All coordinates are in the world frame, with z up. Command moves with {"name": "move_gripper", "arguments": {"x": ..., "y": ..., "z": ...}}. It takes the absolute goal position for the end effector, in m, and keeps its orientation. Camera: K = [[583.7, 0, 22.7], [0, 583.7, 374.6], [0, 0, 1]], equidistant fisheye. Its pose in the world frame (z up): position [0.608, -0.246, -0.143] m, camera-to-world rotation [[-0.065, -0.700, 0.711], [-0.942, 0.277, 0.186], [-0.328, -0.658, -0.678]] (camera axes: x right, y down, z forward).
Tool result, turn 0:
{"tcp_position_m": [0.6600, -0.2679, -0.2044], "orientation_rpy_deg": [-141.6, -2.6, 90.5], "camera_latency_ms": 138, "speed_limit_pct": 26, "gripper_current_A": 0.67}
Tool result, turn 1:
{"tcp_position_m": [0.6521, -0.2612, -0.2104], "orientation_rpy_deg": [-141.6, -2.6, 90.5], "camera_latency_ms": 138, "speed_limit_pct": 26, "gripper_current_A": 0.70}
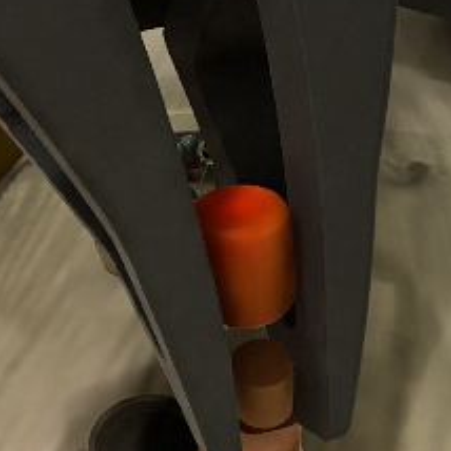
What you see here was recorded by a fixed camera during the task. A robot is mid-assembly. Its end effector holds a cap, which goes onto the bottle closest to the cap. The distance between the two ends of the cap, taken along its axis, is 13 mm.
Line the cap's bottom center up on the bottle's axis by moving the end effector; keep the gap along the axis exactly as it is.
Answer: {"name": "move_gripper", "arguments": {"x": 0.6523, "y": -0.2628, "z": -0.2104}}
